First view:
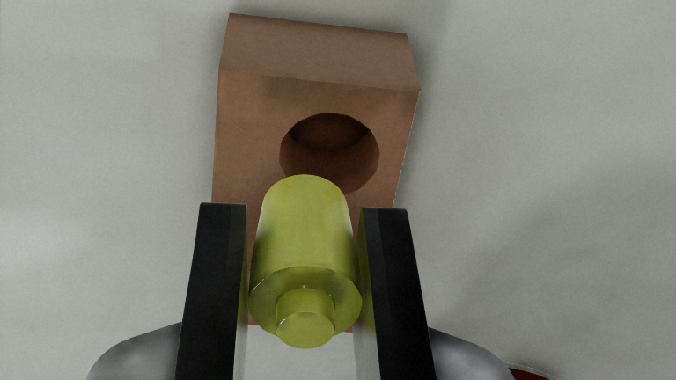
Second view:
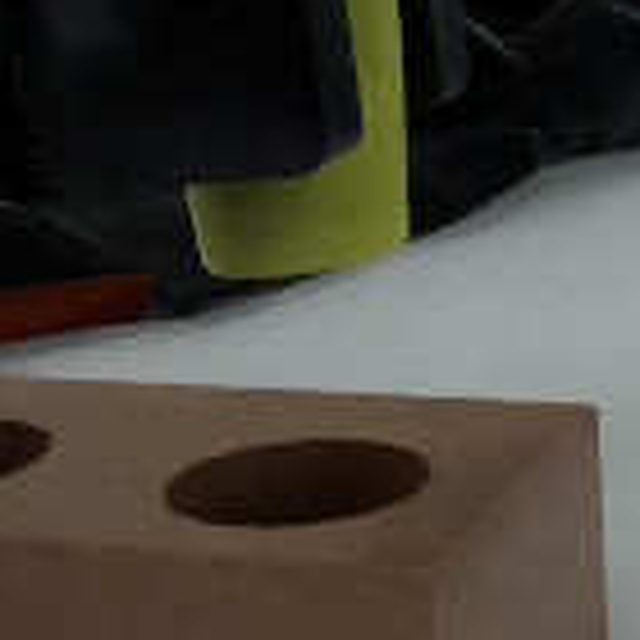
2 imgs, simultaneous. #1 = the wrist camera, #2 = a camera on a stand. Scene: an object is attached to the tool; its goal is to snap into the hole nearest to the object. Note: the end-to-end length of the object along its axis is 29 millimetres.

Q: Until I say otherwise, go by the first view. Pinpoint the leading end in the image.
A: (304, 206)

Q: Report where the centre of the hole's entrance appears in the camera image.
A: (329, 156)

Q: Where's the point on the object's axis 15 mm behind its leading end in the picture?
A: (304, 265)

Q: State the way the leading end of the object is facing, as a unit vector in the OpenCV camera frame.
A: [-0.04, -0.64, 0.77]

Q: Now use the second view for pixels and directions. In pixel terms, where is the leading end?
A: (306, 255)

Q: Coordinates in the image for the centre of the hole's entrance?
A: (298, 480)

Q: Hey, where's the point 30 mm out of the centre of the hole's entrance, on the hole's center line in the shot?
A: (267, 87)

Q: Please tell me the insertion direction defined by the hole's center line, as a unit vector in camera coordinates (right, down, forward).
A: [0.05, 0.98, 0.21]

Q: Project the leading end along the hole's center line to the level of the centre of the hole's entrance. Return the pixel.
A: (322, 459)

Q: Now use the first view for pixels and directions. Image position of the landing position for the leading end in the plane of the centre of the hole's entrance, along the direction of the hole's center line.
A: (304, 155)

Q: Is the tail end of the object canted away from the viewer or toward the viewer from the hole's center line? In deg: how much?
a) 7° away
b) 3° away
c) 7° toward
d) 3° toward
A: b

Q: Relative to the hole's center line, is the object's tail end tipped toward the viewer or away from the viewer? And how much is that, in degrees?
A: Away, 3°

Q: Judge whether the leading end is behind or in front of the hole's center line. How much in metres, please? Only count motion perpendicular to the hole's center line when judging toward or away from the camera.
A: In front, 0.0004 m

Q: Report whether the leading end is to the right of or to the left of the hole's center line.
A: Left

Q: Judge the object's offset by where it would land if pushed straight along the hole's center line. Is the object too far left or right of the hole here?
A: left
